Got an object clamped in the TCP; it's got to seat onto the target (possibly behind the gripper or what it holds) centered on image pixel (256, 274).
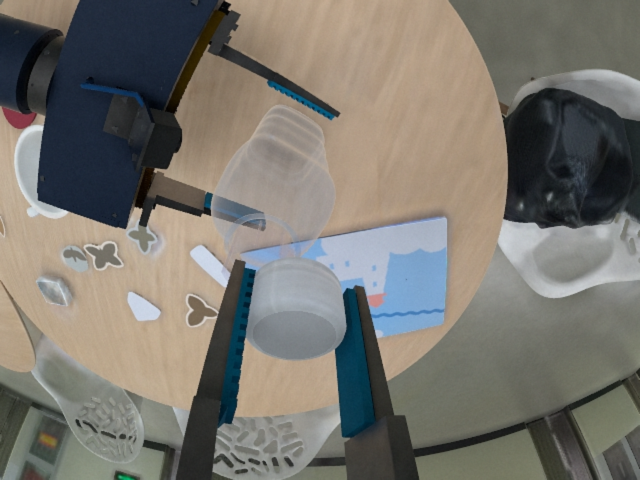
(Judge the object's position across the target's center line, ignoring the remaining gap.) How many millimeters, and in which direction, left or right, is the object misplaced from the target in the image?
15 mm, right
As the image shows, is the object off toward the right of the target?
Yes
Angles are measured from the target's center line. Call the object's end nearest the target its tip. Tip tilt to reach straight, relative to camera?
3° away from the camera.
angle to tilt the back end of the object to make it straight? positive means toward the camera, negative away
+3°
